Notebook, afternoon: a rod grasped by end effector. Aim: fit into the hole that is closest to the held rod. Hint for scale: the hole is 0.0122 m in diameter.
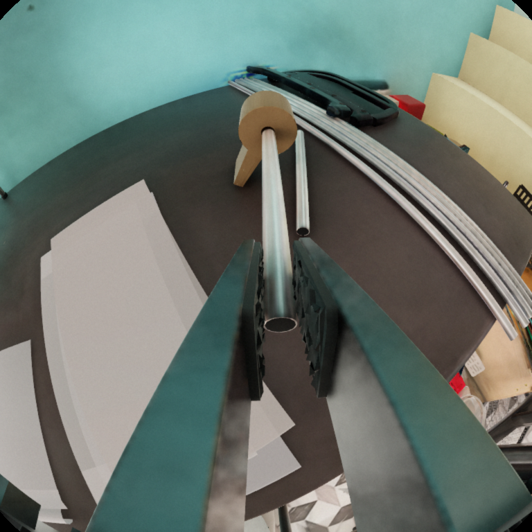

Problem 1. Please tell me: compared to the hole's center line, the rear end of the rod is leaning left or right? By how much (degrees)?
left, 0.1 degrees

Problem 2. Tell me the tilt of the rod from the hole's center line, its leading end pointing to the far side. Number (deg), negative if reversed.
8.8

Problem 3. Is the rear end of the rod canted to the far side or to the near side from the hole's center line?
near side

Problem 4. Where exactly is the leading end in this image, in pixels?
[268, 134]

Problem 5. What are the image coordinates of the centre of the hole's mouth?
[267, 132]

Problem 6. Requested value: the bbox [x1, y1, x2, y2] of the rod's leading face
[261, 128, 275, 140]

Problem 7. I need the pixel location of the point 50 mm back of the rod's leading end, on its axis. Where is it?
[270, 158]

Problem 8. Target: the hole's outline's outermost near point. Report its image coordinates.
[267, 126]

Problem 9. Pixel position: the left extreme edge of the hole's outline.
[260, 132]

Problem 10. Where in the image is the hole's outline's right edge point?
[275, 132]

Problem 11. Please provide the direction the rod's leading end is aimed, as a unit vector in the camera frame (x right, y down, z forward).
[-0.02, -0.76, 0.65]

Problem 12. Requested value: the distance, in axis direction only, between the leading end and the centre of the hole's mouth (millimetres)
4.5 mm

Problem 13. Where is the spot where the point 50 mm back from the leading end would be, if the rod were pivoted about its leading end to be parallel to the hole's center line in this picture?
[271, 167]

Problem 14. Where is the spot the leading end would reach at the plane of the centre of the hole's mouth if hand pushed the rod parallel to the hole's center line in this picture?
[268, 132]
